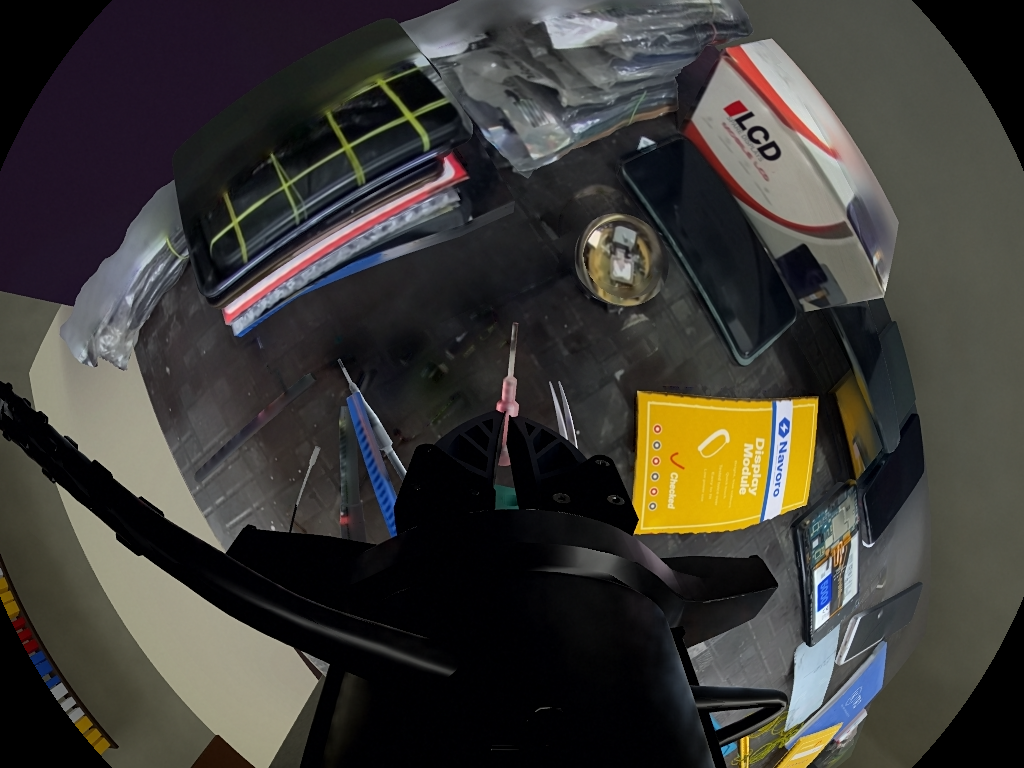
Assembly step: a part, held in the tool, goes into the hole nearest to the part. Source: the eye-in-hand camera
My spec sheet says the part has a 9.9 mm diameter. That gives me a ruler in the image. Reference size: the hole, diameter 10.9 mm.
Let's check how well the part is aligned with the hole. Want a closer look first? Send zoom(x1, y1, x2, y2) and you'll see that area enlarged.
zoom(430, 380, 590, 540)
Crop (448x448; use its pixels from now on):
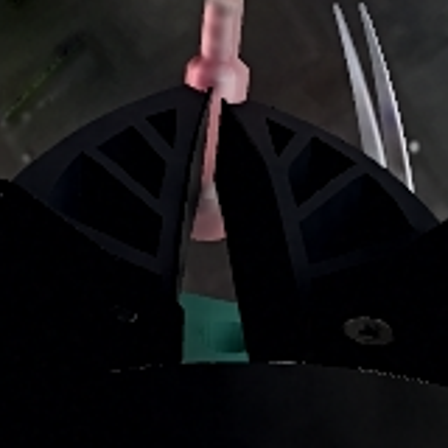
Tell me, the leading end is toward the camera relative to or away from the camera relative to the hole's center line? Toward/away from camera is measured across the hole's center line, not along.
Toward
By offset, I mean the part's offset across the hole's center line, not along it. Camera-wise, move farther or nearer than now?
Farther
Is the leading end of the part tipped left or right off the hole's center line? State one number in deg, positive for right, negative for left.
-1.4
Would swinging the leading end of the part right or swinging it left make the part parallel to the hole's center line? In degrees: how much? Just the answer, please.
Right, 1.4°
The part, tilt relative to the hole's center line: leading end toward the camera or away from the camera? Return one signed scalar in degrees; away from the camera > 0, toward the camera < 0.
0.3
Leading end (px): [203, 226]
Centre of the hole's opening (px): [227, 336]
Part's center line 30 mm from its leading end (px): [218, 60]
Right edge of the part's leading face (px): [232, 229]
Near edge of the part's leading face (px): [201, 240]
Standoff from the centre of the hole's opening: 24.7 mm
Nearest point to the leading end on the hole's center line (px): [237, 218]
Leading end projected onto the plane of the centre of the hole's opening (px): [195, 345]
